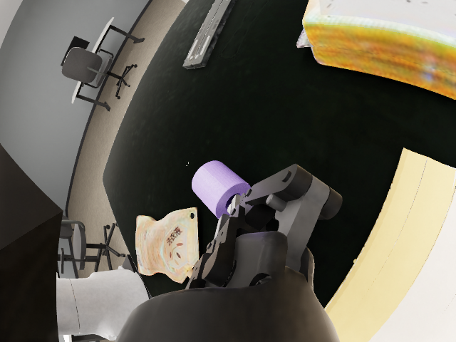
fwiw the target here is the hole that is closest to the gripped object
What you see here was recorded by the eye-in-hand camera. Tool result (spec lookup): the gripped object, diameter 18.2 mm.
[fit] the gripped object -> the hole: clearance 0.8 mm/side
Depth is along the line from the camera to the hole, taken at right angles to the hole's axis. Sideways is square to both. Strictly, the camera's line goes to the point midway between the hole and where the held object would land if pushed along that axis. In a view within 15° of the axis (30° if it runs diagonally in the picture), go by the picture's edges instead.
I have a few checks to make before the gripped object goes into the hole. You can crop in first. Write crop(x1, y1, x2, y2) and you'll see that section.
crop(180, 160, 280, 260)
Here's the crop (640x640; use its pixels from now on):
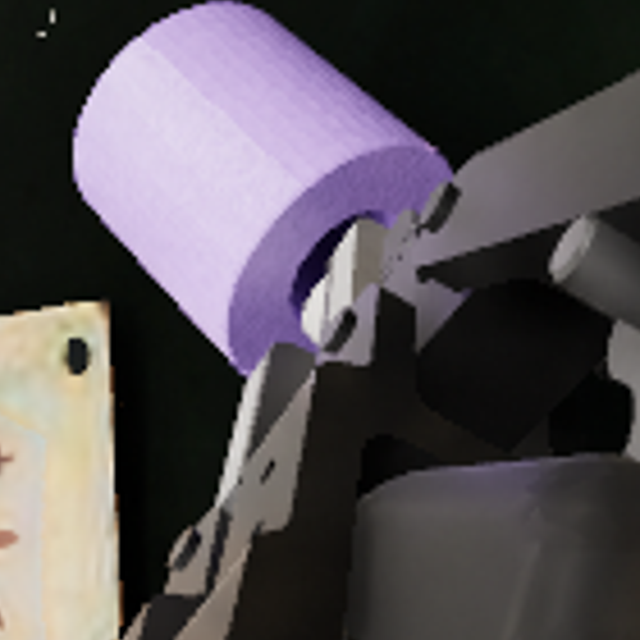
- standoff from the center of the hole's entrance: 3.1 mm
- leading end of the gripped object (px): (342,291)
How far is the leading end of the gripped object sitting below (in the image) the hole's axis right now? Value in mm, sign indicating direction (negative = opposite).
2.7
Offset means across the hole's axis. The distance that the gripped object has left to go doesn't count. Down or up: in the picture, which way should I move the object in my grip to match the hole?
up
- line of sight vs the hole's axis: 57.3°
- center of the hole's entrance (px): (347,268)
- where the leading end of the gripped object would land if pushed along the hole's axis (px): (328,278)
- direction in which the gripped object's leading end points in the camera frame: [-0.62, -0.56, 0.55]
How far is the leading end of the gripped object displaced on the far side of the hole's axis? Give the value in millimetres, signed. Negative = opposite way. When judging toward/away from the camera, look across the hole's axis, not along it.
-1.7
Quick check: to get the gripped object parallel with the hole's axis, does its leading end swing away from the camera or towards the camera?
away
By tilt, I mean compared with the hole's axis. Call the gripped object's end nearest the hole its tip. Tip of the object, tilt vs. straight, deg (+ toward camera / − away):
6.3°
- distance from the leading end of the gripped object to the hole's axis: 3.2 mm
